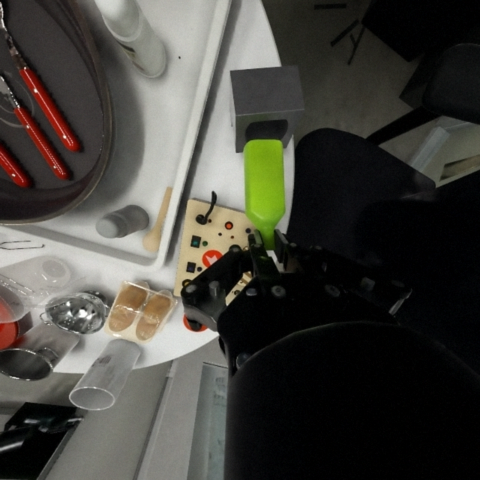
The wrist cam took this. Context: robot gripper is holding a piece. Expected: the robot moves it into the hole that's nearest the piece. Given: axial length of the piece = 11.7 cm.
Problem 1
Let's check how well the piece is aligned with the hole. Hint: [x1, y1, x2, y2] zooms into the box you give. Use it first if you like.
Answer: [130, 80, 370, 320]
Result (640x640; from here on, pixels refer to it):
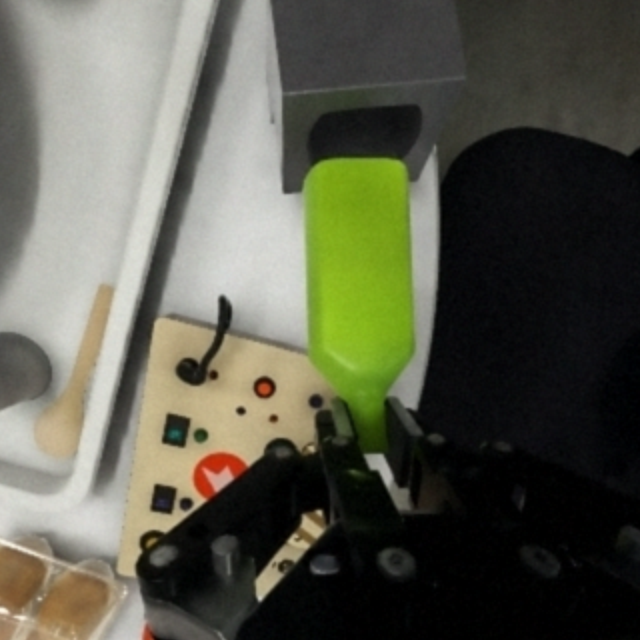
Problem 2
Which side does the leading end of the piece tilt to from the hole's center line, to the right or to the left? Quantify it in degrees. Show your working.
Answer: Leading end at [354, 183]
50 mm back along its center line: [358, 294]
If it were straight, that would be at [370, 293]
The difference has a component of 11.6 px to the left
At about 2.43 px/mm, that's 11.6 / 2.43 = 4.8 mm
Its back end leans asin(4.8 / 50) = 6° that way, so its leading end points to the right
Answer: Right, 6 degrees
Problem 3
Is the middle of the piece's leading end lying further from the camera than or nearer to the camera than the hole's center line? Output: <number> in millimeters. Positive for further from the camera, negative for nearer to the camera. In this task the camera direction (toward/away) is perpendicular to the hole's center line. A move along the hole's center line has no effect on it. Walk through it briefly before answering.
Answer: Leading end at [354, 183], hole at [363, 141]
Gap along the axis ≈ 16.3 mm
Pushed straight in, it lands at [349, 148]
Its miss has a component of 2.9 px further from the camera
Scale that way ≈ 1.72 px/mm
Offset = 2.9 / 1.72 = 1.7 mm
Answer: 1.7
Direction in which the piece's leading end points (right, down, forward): [-0.02, -1.00, 0.08]
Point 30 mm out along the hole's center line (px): [372, 206]
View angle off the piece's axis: 54 degrees
